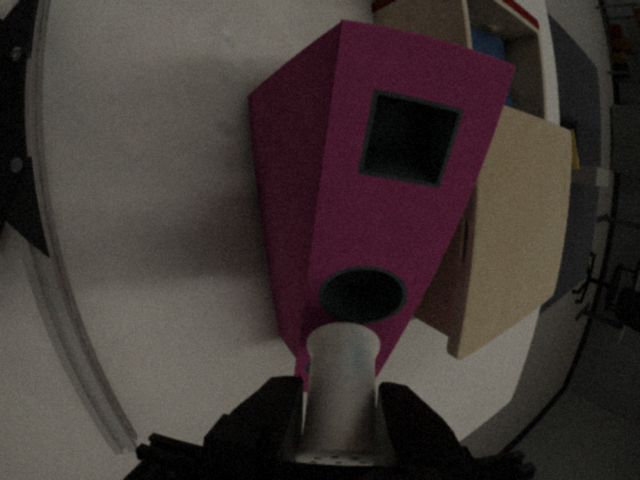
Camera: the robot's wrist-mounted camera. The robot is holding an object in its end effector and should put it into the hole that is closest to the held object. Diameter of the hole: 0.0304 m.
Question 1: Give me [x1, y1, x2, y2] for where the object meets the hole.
[230, 130, 580, 480]
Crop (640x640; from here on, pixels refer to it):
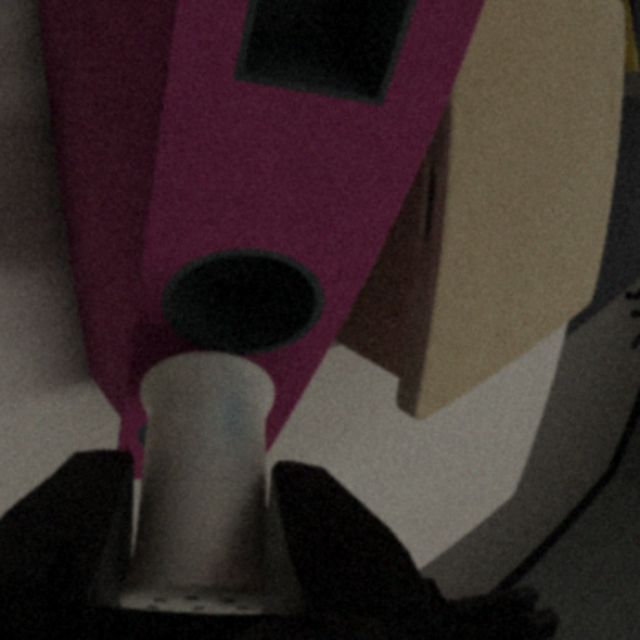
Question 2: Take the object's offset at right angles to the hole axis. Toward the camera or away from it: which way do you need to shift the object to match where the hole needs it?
Toward
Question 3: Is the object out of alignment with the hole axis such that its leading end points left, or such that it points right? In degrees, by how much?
left, 1°
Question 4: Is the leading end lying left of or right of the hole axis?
left
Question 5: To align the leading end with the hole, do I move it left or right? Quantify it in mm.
right, 7.3 mm
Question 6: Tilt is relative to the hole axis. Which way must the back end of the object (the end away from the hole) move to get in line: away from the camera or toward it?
Away from the camera
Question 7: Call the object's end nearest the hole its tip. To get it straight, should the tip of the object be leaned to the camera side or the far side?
Lean it 3° to the camera side.
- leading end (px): (207, 391)
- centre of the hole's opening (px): (243, 307)
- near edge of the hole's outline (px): (245, 255)
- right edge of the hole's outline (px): (315, 307)
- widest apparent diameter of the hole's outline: 146 px
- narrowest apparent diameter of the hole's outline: 94 px
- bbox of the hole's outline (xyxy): [170, 255, 315, 350]
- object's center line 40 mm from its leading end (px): (200, 562)
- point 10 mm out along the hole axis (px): (243, 345)
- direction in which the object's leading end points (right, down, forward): [0.08, -0.58, 0.81]
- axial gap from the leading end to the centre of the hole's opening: 9.3 mm
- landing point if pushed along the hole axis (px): (209, 357)
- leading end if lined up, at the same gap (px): (243, 343)
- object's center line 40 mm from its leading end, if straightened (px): (197, 565)
